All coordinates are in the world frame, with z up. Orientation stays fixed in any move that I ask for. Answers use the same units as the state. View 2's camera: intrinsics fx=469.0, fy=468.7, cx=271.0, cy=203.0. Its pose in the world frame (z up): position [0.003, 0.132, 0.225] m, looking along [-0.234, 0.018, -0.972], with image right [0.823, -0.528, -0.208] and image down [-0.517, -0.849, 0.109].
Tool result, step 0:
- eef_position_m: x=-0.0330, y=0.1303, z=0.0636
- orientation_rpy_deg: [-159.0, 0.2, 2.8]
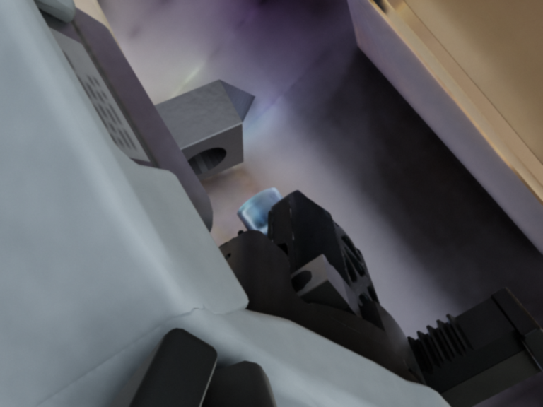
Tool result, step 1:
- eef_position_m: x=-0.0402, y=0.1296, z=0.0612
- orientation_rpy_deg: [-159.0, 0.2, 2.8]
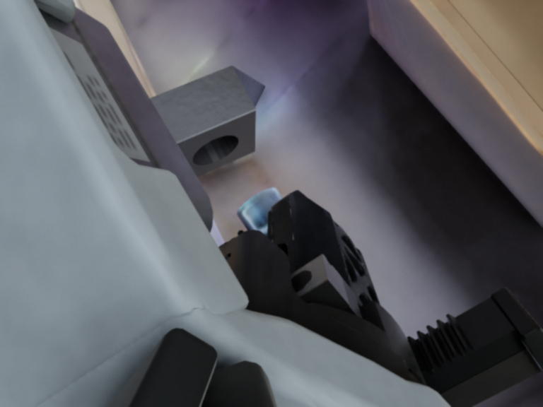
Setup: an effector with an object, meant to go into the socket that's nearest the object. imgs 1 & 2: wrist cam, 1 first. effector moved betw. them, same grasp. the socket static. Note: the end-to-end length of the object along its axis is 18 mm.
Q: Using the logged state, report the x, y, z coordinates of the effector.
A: x=-0.0402, y=0.1296, z=0.0612

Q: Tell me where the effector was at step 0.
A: x=-0.0330, y=0.1303, z=0.0636
